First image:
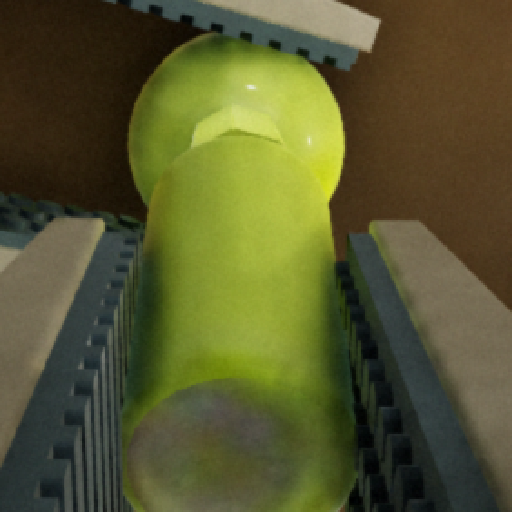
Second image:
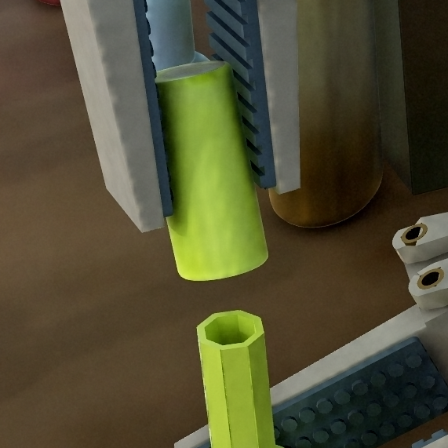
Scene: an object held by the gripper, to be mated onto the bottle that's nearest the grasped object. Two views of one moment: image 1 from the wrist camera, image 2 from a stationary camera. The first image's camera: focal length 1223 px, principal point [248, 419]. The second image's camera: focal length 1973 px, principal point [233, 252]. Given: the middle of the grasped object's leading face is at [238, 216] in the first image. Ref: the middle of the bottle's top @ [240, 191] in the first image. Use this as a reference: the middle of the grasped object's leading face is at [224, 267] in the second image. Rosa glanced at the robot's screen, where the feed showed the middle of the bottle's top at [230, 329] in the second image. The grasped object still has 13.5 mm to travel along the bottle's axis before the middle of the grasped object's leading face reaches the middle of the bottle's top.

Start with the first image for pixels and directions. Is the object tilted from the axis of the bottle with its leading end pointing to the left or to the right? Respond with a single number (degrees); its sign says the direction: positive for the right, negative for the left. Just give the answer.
+1
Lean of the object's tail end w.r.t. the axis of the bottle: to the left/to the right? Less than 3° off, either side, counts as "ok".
ok
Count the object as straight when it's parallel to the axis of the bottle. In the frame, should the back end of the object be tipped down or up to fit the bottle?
up
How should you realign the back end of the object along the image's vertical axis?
Tilt it up
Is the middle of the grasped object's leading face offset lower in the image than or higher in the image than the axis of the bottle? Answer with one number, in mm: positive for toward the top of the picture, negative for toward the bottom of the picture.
-0.5
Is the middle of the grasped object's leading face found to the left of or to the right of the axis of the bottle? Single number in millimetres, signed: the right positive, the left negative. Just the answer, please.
-0.4
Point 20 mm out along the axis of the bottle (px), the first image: [244, 221]
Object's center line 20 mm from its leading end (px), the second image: [202, 161]
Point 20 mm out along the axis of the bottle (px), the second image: [219, 239]
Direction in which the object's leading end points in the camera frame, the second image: [0.20, 0.95, 0.25]
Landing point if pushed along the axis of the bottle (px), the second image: [231, 327]
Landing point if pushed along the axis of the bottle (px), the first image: [236, 196]
